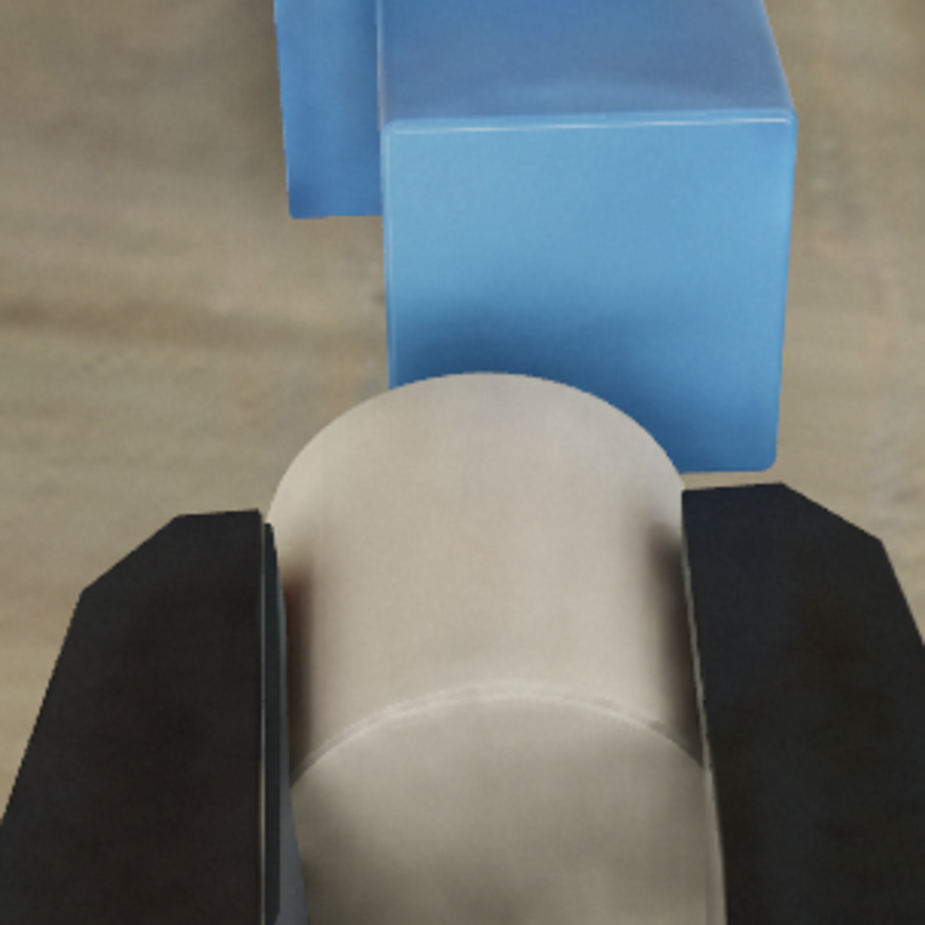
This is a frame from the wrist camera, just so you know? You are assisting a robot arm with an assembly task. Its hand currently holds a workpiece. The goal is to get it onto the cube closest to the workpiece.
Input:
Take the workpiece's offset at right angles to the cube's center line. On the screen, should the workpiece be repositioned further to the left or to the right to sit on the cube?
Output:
It should be repositioned further to the right.

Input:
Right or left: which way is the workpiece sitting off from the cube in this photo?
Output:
left

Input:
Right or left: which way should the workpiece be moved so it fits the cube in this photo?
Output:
right

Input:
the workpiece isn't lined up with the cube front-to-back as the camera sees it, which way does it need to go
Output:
forward, toward the camera

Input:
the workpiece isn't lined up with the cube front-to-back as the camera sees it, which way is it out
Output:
back, away from the camera

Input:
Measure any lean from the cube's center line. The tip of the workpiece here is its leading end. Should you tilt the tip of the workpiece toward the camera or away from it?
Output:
away

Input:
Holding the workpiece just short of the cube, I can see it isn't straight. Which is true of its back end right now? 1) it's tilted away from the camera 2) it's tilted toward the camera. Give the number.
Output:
1
